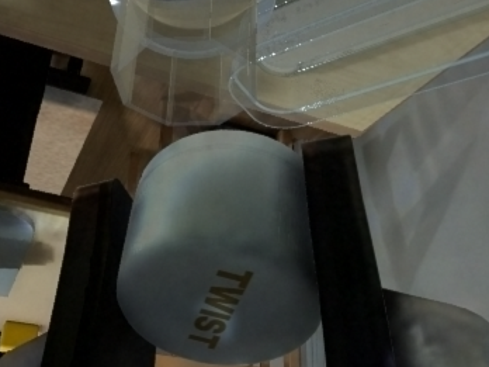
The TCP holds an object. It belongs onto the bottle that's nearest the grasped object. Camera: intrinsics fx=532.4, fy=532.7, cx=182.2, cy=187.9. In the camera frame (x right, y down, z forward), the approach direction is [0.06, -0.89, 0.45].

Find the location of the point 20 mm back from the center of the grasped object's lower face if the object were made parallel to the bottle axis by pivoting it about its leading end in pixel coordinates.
(223, 325)
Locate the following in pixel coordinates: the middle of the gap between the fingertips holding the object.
(221, 195)
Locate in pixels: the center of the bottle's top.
(185, 86)
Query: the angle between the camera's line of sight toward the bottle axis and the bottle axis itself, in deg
53°
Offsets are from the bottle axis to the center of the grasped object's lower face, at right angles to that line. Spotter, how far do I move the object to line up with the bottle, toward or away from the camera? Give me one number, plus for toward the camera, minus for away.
+6.8 mm
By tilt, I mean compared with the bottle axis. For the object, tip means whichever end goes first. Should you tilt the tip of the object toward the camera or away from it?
toward
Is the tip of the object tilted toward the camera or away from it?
away
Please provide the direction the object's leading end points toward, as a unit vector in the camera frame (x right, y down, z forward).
[0.13, -0.64, 0.75]
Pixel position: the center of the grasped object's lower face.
(227, 207)
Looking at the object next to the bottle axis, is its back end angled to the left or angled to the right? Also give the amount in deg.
Left, 4°
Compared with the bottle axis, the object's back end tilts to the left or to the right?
Left
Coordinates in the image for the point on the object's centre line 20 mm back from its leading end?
(217, 301)
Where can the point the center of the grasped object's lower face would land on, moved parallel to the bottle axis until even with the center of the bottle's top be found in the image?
(230, 111)
